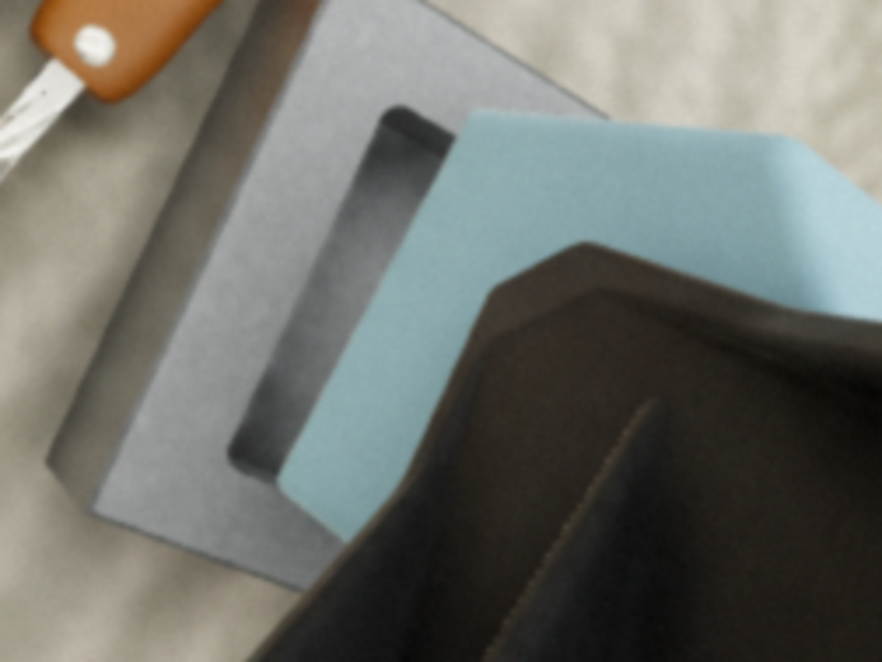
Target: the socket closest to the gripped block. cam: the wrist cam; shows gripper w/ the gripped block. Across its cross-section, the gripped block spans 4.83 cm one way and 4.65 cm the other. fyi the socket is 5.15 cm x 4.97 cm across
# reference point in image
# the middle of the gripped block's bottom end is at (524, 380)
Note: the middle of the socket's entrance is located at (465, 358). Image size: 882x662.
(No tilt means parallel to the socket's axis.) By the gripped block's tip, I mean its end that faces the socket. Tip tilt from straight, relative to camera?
4° toward the camera.
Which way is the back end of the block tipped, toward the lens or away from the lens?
Away from the lens
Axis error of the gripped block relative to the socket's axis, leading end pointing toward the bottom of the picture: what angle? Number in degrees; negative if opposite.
-3
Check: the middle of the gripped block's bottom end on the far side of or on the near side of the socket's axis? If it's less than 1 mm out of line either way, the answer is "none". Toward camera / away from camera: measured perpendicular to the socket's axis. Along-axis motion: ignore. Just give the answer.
Near side
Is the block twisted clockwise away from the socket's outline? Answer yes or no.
Yes
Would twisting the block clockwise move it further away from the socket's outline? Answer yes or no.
Yes
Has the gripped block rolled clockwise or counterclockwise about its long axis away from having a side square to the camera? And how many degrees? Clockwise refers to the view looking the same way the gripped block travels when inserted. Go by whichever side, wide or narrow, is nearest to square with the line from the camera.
6° clockwise
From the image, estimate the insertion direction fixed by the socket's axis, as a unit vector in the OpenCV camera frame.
[-0.45, -0.17, 0.87]
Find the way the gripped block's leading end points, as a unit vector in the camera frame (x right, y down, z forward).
[-0.49, -0.23, 0.84]
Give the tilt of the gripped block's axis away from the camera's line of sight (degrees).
32
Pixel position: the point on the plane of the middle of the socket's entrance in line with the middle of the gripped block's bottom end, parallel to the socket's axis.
(443, 354)
